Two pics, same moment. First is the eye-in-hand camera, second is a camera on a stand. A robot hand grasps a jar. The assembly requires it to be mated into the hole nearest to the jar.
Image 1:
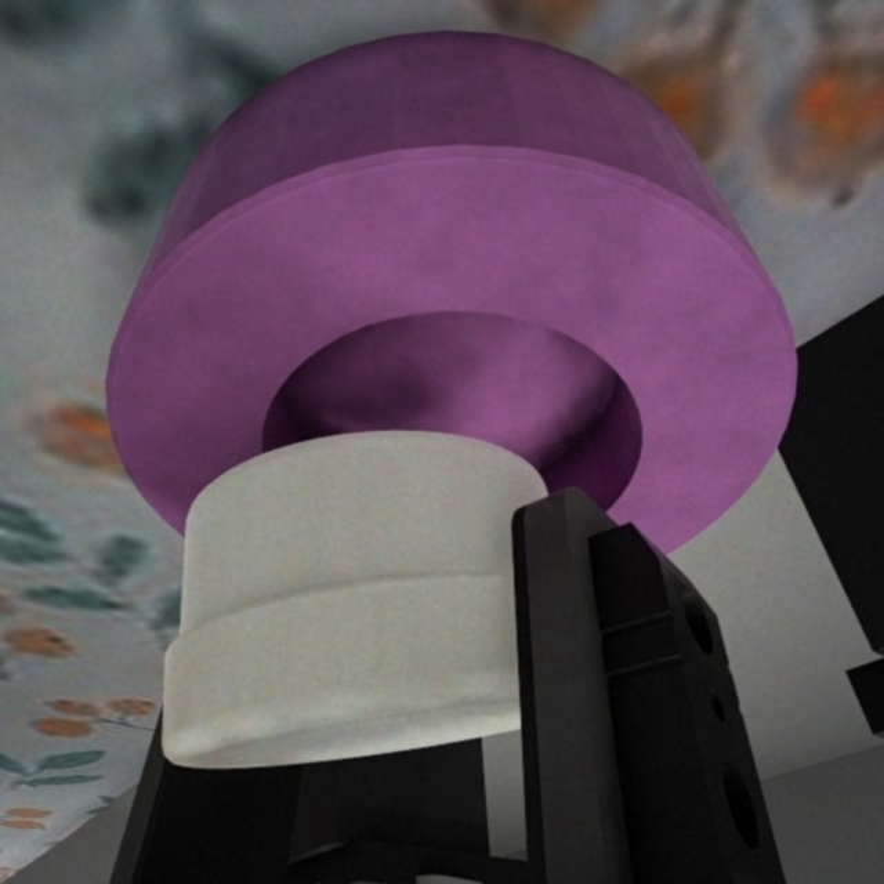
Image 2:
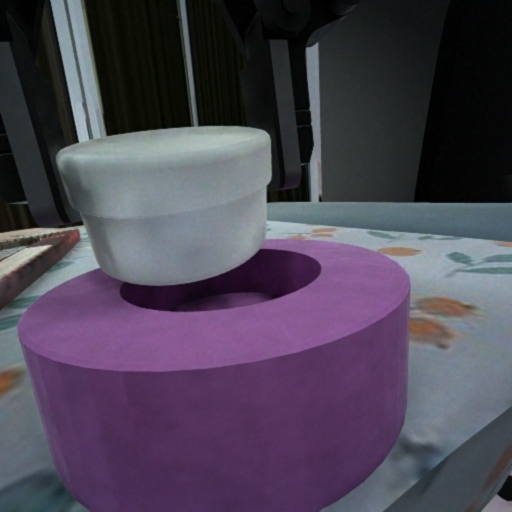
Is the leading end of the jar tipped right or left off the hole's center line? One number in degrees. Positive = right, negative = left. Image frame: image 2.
1

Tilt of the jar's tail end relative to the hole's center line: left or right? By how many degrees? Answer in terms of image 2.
Left, 1 deg

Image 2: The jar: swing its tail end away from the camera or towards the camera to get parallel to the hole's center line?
Away

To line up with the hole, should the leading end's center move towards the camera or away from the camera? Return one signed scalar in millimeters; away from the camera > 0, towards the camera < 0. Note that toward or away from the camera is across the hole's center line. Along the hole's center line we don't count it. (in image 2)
-6.8
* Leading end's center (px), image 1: (373, 513)
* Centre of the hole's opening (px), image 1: (453, 466)
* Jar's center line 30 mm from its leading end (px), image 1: (397, 736)
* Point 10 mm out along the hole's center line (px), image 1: (457, 519)
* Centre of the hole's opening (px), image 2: (223, 270)
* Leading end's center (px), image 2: (185, 240)
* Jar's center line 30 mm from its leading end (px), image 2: (167, 138)
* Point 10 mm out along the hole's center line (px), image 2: (219, 237)
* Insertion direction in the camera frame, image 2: [0.08, 0.97, 0.23]
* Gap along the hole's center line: 9.1 mm
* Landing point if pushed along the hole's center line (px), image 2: (189, 269)
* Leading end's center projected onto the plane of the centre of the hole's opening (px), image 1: (375, 464)

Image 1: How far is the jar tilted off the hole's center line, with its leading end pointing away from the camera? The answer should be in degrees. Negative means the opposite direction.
-13

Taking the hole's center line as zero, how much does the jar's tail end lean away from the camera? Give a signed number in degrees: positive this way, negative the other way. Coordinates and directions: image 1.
13

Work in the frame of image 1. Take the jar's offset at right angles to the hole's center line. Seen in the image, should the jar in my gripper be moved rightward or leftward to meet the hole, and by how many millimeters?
Rightward, 12.1 mm
